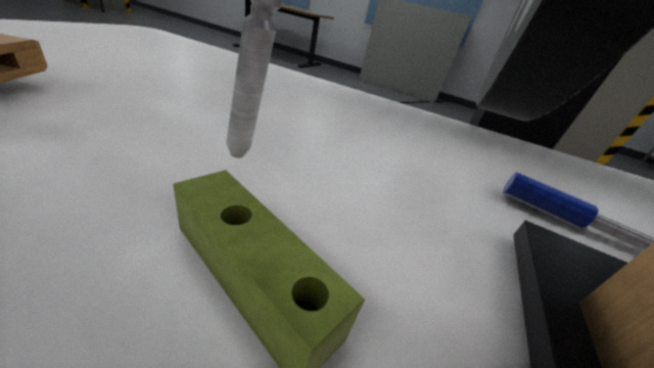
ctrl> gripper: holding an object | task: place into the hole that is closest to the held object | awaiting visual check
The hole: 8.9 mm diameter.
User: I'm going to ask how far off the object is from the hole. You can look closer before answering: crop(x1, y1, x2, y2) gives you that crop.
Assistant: crop(80, 0, 390, 310)
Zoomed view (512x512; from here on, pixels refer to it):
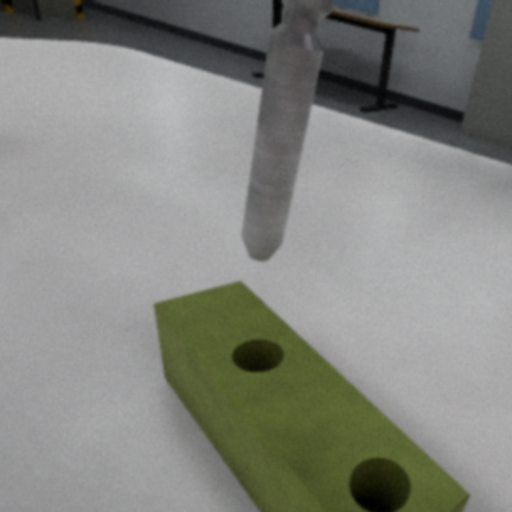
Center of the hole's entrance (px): (258,355)
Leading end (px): (259,256)
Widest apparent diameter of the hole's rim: 52 px
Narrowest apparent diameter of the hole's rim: 33 px
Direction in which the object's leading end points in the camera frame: [-0.34, 0.74, 0.58]
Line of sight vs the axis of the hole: 49 degrees
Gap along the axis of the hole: 20.4 mm
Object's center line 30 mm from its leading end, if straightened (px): (261,30)
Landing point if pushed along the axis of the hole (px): (258,355)
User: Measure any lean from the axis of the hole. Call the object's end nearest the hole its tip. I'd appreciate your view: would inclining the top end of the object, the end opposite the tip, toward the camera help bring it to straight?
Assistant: No
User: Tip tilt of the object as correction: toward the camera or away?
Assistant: As correction, the tip should be tilted 6° toward the camera.
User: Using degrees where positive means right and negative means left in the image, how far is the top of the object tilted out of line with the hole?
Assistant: 7°
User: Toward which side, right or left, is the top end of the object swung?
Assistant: right
